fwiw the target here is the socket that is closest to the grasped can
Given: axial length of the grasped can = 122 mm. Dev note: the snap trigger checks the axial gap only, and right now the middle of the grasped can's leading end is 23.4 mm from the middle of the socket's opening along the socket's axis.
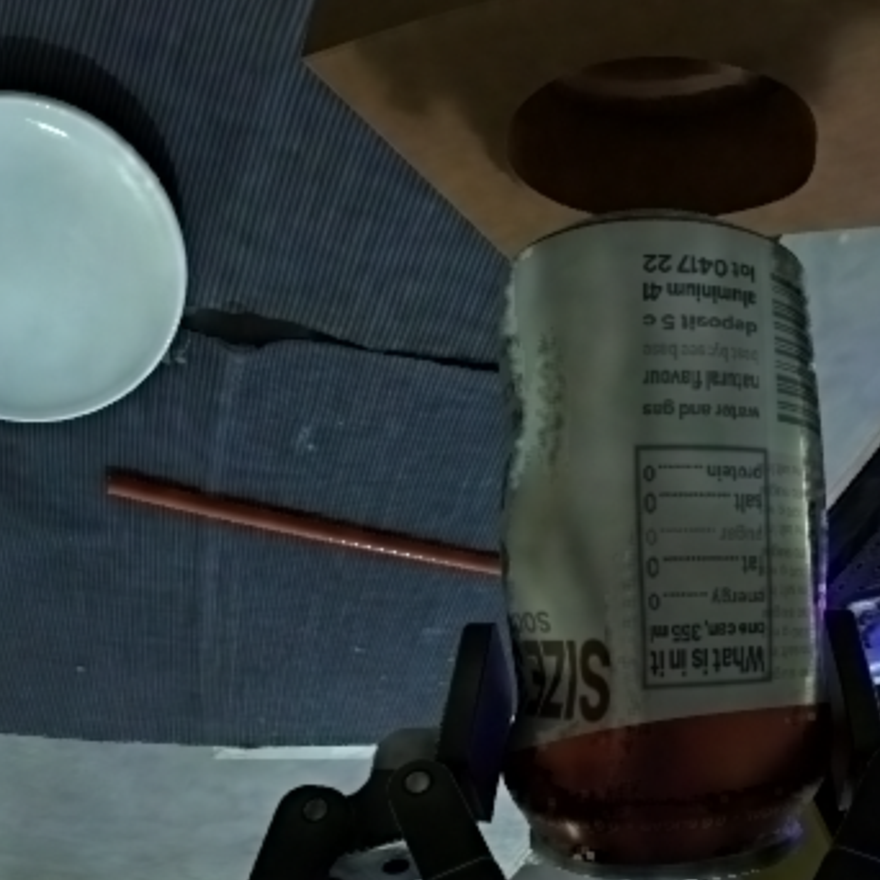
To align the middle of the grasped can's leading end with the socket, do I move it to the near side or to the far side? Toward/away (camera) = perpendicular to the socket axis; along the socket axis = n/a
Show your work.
Leading end at (662, 260), socket at (667, 152)
Gap along the axis ≈ 23.4 mm
Pushed straight in, it lands at (661, 169)
Its miss has a component of 16.7 px to the far side
Scale that way ≈ 2.3 px/mm
Offset = 16.7 / 2.3 = 7.3 mm
Answer: Near side

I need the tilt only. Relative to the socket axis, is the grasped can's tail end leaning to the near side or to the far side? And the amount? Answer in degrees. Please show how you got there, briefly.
If it were straight, the grasped can would be seen about 65° from end-on
It's seen about 66° from end-on
Its tail end leans 66 - 65 = 1° to the far side, so its leading end points to the near side
Answer: Far side, 1 degree

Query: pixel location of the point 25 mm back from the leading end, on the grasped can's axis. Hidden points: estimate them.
(663, 370)

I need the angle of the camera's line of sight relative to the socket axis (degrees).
58 degrees
